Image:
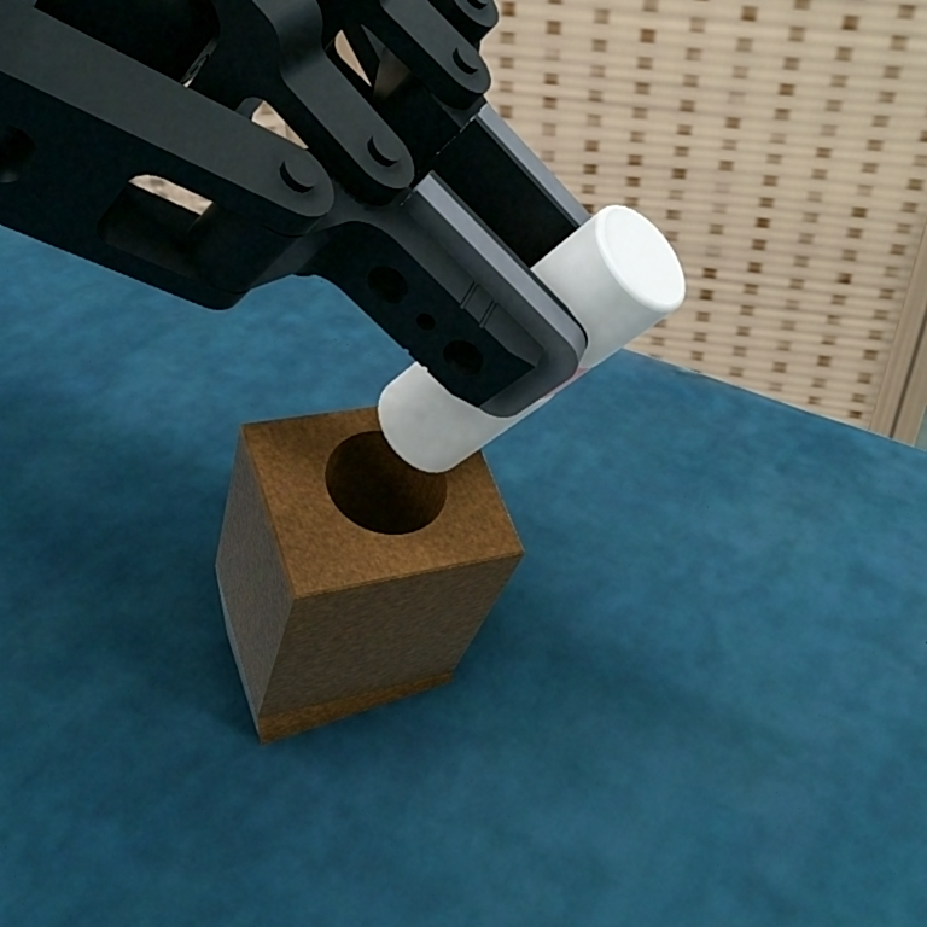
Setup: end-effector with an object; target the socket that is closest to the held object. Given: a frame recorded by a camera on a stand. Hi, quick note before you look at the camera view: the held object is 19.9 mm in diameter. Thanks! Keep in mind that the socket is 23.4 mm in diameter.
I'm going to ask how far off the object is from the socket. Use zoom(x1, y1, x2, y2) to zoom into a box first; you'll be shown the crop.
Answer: zoom(230, 200, 710, 680)
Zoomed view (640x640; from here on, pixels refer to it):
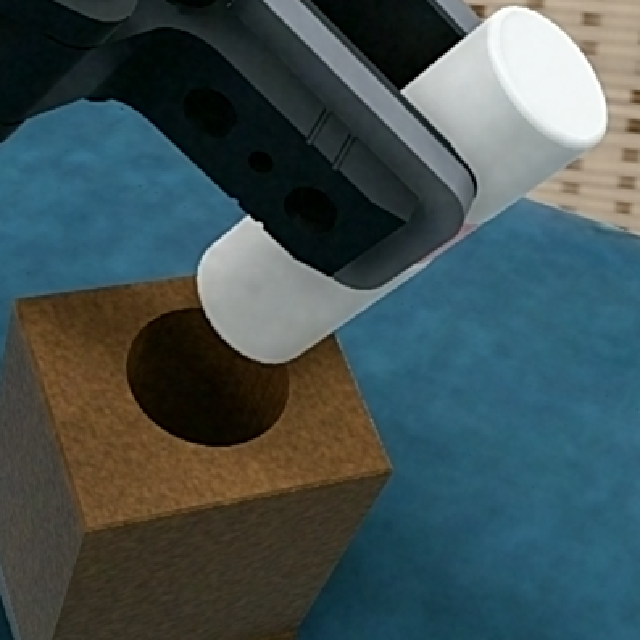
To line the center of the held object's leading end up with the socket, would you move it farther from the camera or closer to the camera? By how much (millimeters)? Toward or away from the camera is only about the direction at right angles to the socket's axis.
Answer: 11.4 mm closer
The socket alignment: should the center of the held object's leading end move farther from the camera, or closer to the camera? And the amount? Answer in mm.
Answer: 11.4 mm closer
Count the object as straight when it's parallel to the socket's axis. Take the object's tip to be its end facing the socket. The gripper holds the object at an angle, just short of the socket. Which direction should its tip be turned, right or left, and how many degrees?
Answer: Right, 23 degrees
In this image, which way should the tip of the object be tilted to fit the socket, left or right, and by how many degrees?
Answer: Right, 23 degrees
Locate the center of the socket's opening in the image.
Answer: [208, 375]
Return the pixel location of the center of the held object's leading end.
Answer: [251, 303]
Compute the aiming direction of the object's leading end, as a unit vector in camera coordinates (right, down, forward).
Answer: [-0.62, 0.43, 0.66]
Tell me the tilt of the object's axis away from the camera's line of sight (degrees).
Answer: 48
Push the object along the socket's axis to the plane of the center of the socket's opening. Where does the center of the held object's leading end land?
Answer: [244, 320]
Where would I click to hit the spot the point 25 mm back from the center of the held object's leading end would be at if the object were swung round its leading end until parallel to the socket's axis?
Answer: [295, 191]
